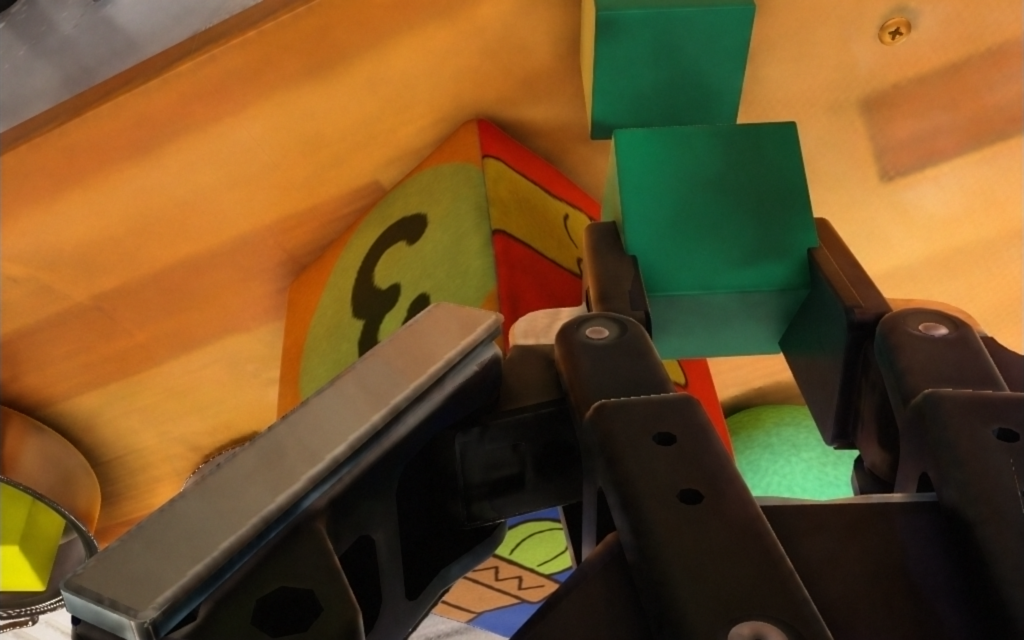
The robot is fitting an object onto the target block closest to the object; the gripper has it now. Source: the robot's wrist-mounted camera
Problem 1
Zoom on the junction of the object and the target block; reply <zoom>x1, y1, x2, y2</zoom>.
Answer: <zoom>540, 0, 970, 430</zoom>
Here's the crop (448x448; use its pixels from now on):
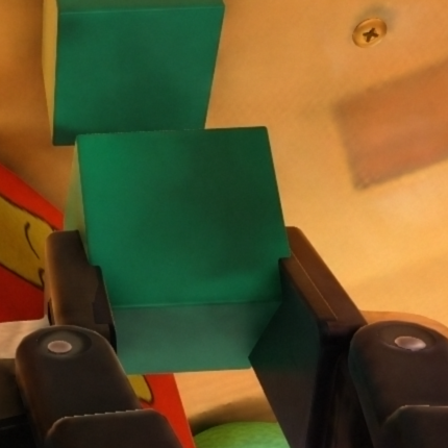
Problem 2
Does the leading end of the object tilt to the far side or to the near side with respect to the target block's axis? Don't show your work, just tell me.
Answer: Near side
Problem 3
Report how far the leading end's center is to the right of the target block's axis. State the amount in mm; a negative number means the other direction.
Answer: 0
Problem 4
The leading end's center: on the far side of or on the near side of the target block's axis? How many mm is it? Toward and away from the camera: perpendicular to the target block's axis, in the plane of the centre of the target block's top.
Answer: 0 mm
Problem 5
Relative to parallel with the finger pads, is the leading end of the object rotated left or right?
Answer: Left
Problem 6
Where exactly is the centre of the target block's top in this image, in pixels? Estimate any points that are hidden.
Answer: [134, 80]
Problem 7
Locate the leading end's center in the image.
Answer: [157, 178]
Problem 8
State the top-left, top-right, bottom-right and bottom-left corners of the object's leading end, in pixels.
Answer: [76, 133], [267, 124], [226, 216], [62, 224]
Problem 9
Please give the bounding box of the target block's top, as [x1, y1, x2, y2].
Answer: [51, 4, 227, 148]
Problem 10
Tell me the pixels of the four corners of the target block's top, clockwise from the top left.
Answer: [57, 11], [227, 4], [204, 142], [51, 148]
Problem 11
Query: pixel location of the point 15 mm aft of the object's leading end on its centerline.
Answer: [168, 259]
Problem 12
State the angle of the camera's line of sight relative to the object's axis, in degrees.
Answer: 61°
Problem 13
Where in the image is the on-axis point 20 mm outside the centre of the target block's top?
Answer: [150, 148]
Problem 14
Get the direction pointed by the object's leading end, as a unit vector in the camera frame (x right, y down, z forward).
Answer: [-0.05, -0.93, 0.38]
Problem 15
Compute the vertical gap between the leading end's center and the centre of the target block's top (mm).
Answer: 28 mm
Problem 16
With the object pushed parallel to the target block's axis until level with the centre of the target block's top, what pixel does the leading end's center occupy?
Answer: [134, 79]
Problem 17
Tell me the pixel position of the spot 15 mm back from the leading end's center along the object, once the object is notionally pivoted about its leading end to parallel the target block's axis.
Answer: [171, 239]
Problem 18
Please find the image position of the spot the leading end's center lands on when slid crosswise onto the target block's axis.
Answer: [157, 179]
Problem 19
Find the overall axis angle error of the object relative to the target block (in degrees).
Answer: 20°
